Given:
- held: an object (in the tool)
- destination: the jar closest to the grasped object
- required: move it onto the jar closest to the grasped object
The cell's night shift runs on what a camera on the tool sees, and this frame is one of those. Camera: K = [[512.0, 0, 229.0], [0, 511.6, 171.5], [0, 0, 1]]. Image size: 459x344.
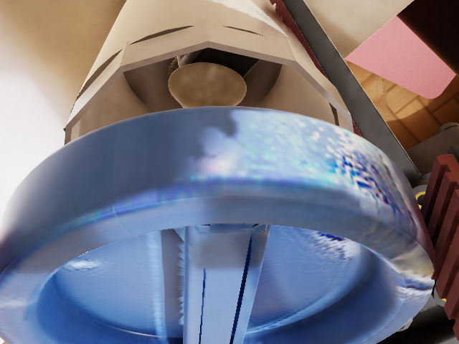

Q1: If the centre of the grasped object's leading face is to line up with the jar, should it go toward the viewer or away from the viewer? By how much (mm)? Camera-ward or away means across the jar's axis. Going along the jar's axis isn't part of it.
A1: Away, 0.7 mm
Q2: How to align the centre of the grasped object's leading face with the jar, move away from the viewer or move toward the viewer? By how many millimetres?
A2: Away, 0.7 mm
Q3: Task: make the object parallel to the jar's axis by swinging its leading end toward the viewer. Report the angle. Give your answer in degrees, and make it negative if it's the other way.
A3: -17
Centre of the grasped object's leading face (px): (213,245)
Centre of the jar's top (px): (212,186)
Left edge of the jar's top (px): (60,195)
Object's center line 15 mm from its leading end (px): (218,309)
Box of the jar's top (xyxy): [59, 45, 358, 289]
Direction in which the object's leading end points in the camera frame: [-0.08, -0.78, 0.62]
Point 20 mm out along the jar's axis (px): (215,239)
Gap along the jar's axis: 22.9 mm
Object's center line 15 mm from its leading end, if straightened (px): (216,297)
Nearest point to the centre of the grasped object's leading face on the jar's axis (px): (215,247)
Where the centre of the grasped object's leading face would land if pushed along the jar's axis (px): (210,184)
